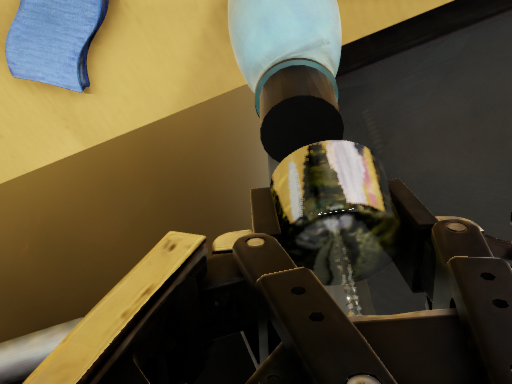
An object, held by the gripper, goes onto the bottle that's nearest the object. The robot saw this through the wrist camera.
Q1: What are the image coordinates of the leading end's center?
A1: (326, 182)
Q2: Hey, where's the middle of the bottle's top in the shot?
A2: (302, 133)
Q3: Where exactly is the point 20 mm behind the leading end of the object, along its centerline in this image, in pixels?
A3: (335, 227)
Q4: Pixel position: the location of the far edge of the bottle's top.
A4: (308, 167)
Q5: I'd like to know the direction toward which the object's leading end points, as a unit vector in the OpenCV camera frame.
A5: [-0.04, -0.72, 0.69]
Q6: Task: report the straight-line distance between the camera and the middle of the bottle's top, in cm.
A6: 20.2 cm
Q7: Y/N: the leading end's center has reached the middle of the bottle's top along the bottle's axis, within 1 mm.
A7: No
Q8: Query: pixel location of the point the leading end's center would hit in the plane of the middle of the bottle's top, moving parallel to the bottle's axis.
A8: (315, 130)
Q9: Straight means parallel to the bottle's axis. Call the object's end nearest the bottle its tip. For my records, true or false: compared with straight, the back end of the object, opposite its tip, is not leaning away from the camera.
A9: False
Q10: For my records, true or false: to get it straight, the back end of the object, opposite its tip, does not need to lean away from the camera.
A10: True
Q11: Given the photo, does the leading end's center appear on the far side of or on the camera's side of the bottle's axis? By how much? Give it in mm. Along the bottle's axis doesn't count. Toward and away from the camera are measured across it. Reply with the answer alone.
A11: 0.2 mm to the camera's side
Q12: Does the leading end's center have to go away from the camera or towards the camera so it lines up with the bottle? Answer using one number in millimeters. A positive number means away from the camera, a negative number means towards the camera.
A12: 0.2
